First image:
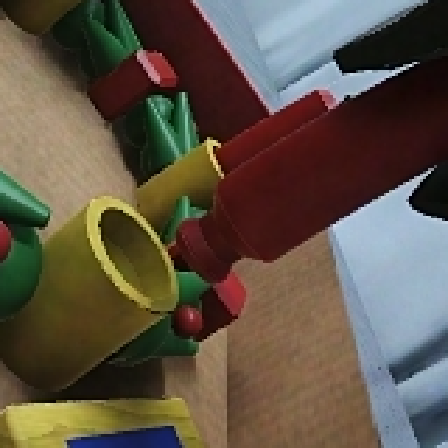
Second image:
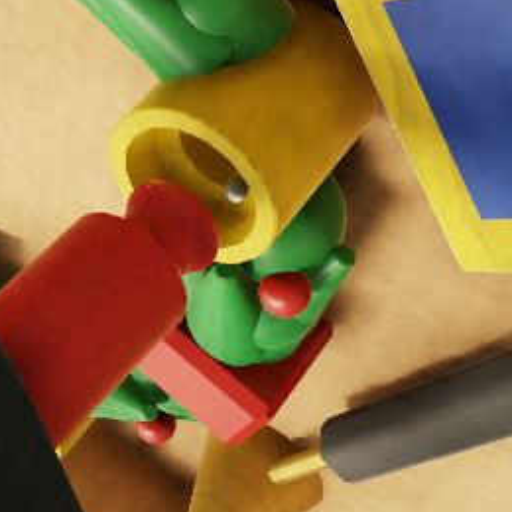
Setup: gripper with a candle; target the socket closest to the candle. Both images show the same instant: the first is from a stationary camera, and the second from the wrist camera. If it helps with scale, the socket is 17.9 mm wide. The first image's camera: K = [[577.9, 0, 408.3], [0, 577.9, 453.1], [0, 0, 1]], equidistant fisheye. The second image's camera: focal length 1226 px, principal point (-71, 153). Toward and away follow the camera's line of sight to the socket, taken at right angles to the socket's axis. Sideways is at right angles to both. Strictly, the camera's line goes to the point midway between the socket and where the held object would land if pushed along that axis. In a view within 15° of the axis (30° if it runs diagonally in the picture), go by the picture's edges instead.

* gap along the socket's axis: 8.9 mm
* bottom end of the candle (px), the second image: (180, 218)
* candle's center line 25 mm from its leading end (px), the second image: (42, 353)
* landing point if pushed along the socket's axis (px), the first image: (153, 284)
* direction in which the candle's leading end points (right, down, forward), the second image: [0.69, -0.55, 0.47]
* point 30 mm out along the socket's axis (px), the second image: (46, 346)
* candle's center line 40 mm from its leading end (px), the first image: (410, 123)
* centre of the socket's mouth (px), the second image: (188, 188)

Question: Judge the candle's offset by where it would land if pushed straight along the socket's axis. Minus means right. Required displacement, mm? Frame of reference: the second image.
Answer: 1.7 mm

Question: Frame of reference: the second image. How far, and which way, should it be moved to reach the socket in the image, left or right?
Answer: 1.7 mm left

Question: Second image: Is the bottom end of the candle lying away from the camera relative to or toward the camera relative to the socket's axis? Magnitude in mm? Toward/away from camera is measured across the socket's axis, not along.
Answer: toward, 6.2 mm
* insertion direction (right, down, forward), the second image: [0.64, -0.58, 0.51]
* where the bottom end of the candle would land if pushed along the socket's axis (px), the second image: (220, 174)
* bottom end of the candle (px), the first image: (194, 256)
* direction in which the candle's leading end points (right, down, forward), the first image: [-0.87, 0.47, 0.17]
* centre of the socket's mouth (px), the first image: (136, 252)
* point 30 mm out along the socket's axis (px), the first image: (286, 153)

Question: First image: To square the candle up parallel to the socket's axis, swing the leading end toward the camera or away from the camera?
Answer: away
